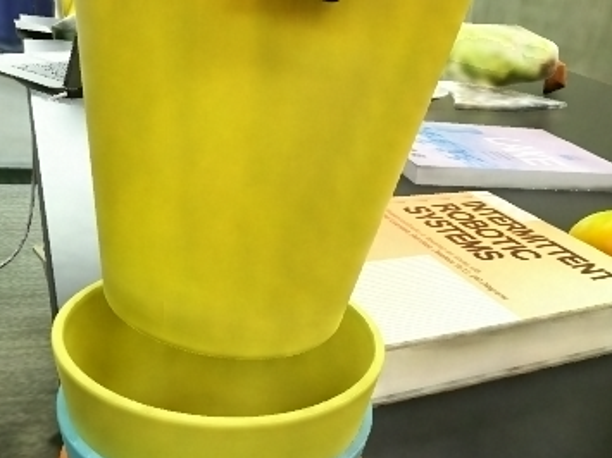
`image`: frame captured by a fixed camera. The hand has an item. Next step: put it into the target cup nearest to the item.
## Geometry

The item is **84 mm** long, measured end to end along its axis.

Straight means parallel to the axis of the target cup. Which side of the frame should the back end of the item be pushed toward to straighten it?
Left

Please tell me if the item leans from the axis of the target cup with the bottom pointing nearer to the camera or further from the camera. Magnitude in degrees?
0 deg
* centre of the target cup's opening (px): (225, 326)
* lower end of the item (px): (225, 301)
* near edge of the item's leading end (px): (221, 361)
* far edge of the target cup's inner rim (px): (229, 264)
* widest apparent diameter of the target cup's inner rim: 310 px
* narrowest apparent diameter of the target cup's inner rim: 150 px
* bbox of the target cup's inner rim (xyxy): [64, 264, 375, 414]
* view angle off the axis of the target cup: 61 deg
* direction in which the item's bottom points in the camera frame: [-0.21, 0.87, 0.46]
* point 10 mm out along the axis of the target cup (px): (227, 289)
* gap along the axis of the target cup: 7 mm
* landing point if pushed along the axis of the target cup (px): (223, 325)
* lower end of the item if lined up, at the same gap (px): (227, 302)
